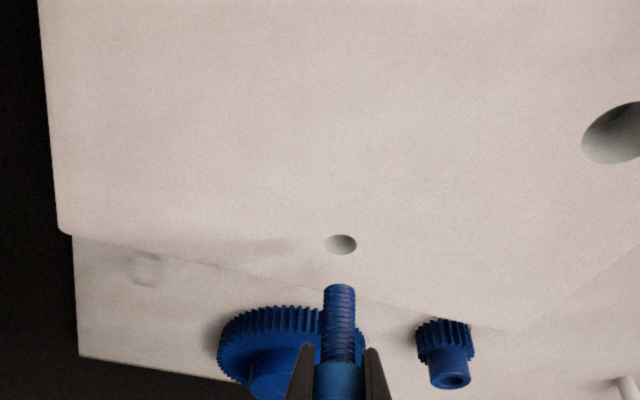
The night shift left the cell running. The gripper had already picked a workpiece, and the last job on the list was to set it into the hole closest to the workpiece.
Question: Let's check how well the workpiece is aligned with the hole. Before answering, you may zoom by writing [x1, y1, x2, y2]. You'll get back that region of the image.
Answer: [250, 120, 530, 400]
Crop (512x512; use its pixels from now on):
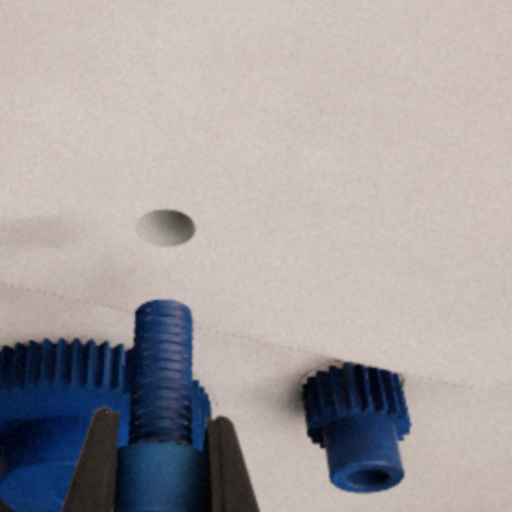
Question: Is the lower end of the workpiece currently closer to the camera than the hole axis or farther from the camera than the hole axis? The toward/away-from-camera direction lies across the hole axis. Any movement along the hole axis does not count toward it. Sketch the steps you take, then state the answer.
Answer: Leading end at (164, 314), hole at (164, 229)
Gap along the axis ≈ 16.5 mm
Pushed straight in, it lands at (164, 221)
Its miss has a component of 7.7 px closer to the camera
Scale that way ≈ 4.2 px/mm
Offset = 7.7 / 4.2 = 1.8 mm
So: closer
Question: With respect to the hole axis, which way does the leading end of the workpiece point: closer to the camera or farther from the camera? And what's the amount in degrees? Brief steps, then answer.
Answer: If it were straight, the workpiece would be seen about 56° from end-on
It's seen about 61° from end-on
Its rear end leans 61 - 56 = 5° farther from the camera, so its leading end points closer to the camera
So: 5° closer
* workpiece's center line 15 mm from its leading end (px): (161, 420)
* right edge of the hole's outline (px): (194, 229)
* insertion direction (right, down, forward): [0.04, -0.71, 0.71]
